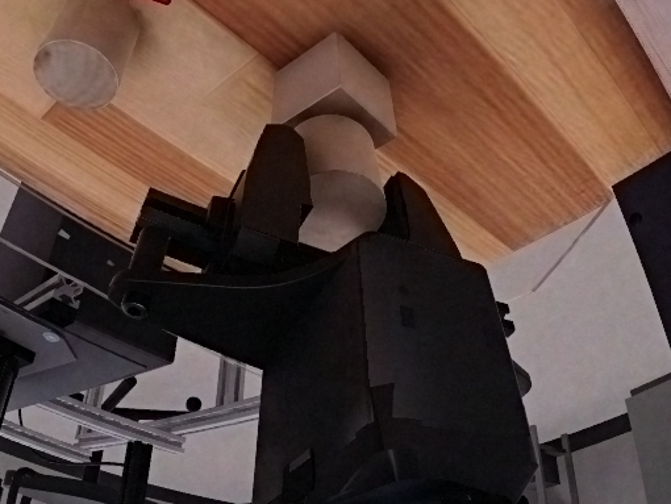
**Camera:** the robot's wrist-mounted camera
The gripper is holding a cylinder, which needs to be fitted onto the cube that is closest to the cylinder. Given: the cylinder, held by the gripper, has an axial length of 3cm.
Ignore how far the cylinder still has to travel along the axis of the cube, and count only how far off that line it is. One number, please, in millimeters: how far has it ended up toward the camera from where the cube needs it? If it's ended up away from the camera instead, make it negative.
-2 mm

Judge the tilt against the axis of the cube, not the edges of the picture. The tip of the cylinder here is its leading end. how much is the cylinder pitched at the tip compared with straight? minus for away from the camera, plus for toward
-14°

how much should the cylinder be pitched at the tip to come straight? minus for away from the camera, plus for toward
+14°

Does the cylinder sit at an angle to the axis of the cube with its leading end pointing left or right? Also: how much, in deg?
2° left

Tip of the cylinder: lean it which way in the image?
Right

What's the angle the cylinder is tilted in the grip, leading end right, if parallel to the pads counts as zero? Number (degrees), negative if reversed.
0
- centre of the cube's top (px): (334, 135)
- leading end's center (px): (328, 153)
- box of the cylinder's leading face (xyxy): [282, 114, 374, 190]
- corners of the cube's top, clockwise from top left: (268, 131), (340, 85), (398, 137), (329, 177)
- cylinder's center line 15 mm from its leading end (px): (331, 181)
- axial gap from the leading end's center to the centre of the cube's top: 7 mm
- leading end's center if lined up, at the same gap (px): (335, 149)
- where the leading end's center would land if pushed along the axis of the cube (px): (328, 139)
